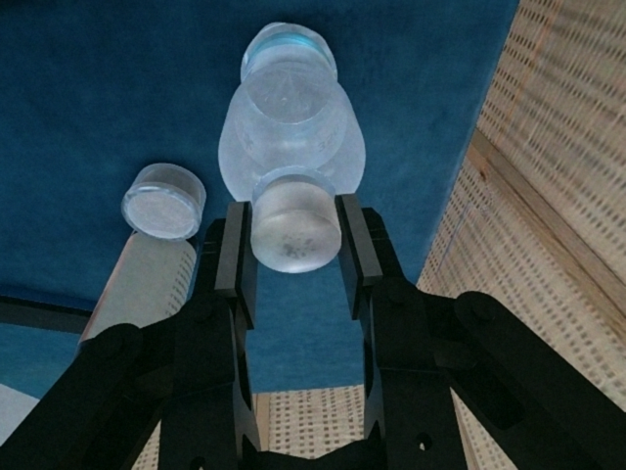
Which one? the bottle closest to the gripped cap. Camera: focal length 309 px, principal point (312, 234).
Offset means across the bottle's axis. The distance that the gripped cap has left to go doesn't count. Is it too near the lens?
No
